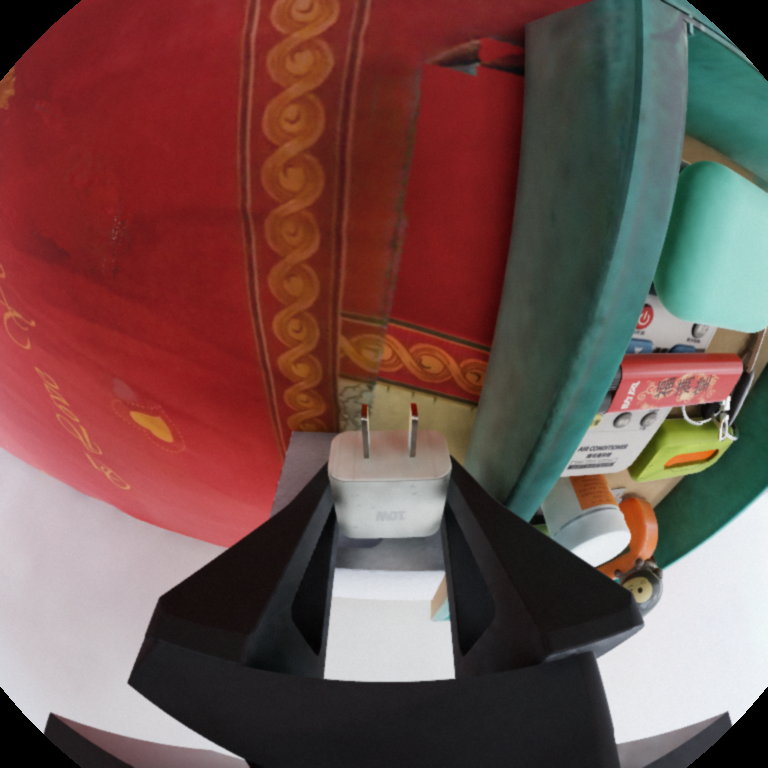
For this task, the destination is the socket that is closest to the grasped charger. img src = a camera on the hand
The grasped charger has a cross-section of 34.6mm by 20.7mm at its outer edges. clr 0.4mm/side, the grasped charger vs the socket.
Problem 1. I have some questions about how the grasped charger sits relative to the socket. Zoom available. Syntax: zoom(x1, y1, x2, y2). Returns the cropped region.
zoom(170, 270, 550, 650)
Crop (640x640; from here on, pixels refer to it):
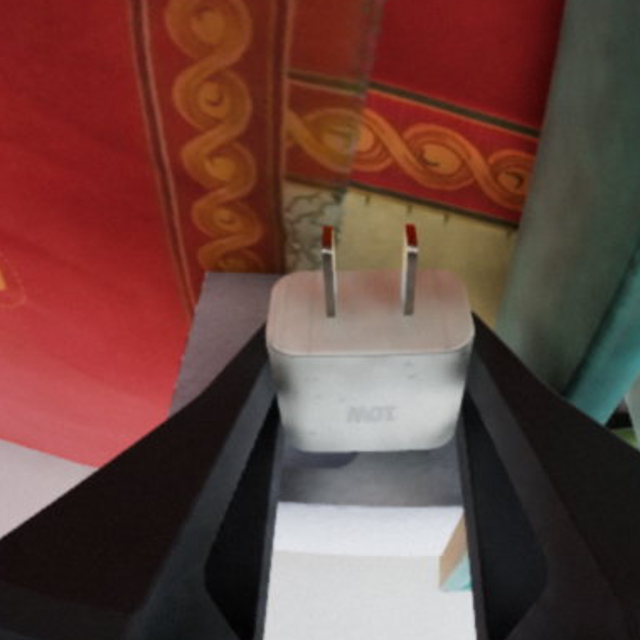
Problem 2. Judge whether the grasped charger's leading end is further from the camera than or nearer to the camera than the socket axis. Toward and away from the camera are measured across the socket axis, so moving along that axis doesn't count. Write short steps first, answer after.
Leading end at [369, 411], socket at [280, 419]
Gap along the axis ≈ 5.4 mm
Pushed straight in, it lands at [369, 422]
Its miss has a component of 16.6 px nearer to the camera
Scale that way ≈ 4.1 px/mm
Offset = 16.6 / 4.1 = 4.0 mm
Answer: nearer
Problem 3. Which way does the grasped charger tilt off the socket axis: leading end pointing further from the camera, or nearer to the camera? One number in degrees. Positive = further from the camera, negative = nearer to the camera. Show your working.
If it were straight, the grasped charger would be seen about 26° from end-on
It's seen about 35° from end-on
Its rear end leans 35 - 26 = 9° further from the camera, so its leading end points nearer to the camera
Answer: -9
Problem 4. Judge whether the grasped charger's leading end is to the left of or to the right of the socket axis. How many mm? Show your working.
Leading end at [369, 411], socket at [280, 419]
Gap along the axis ≈ 5.4 mm
Pushed straight in, it lands at [369, 422]
Its miss has a component of 88.0 px to the right
Scale that way ≈ 4.65 px/mm
Offset = 88.0 / 4.65 = 18.9 mm
Answer: right, 18.9 mm
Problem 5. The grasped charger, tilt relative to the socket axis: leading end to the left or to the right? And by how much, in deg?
left, 2°
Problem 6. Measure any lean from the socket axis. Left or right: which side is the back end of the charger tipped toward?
Right
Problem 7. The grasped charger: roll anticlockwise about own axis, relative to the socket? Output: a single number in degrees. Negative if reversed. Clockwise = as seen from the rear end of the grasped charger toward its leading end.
3
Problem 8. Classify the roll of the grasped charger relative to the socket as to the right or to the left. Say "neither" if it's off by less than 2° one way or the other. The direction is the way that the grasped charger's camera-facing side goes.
right
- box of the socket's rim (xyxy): [198, 374, 362, 468]
